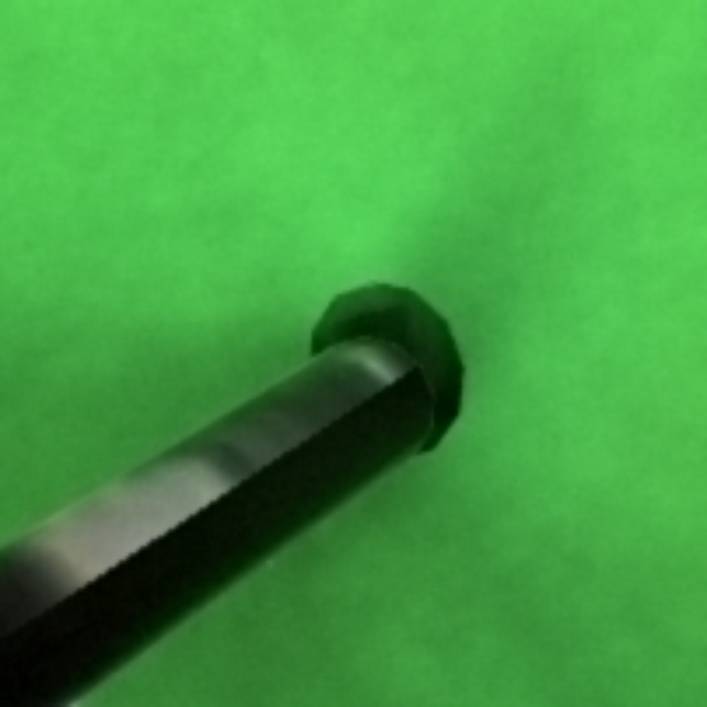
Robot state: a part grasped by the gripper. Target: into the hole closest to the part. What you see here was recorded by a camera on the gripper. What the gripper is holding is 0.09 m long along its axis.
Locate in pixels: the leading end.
(384, 393)
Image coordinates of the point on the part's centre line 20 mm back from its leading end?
(253, 480)
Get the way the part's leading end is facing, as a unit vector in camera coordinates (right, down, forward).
[0.50, -0.16, 0.85]
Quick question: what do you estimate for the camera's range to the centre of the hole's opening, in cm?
18.6 cm
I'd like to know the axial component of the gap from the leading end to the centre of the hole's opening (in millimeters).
1.2
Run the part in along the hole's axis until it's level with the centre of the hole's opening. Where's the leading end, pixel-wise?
(392, 390)
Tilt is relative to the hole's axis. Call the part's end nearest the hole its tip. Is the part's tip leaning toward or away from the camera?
It's leaning away from the camera.
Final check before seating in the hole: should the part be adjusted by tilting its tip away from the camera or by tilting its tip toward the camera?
It should be adjusted by tilting its tip 4° toward the camera.
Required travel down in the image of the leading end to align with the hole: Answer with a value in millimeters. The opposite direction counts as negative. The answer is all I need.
-1.6
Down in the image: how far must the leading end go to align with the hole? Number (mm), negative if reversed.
-1.6
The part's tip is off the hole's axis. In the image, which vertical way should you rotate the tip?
Down
